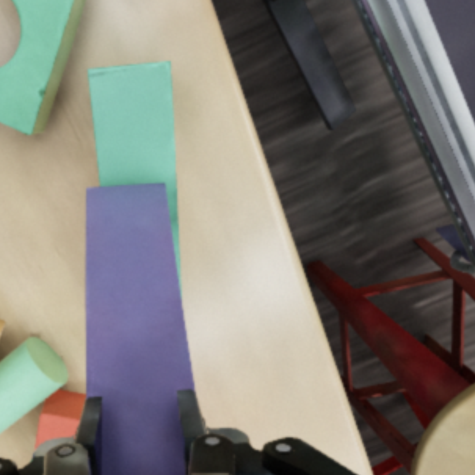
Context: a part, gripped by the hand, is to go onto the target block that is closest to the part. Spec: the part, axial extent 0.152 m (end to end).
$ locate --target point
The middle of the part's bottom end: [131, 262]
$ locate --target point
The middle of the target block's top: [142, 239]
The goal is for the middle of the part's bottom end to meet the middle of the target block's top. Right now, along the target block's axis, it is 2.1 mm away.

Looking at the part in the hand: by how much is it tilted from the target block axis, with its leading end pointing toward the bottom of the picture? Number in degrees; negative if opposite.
0.0
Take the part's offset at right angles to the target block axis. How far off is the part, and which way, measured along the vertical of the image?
11.2 mm toward the bottom
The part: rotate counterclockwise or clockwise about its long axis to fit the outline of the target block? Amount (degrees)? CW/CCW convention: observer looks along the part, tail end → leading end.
counterclockwise, 0.7°
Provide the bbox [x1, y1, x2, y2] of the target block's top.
[85, 60, 186, 377]
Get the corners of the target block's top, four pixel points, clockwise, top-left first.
[85, 67], [171, 60], [186, 372], [119, 377]
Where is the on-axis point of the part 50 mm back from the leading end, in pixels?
[129, 295]
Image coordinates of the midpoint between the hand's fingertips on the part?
[142, 416]
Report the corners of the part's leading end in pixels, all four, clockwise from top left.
[85, 186], [165, 181], [172, 329], [101, 333]
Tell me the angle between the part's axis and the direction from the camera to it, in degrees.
16.0°
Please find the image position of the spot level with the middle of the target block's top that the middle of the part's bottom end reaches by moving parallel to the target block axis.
[131, 261]
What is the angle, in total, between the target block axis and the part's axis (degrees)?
0.0°
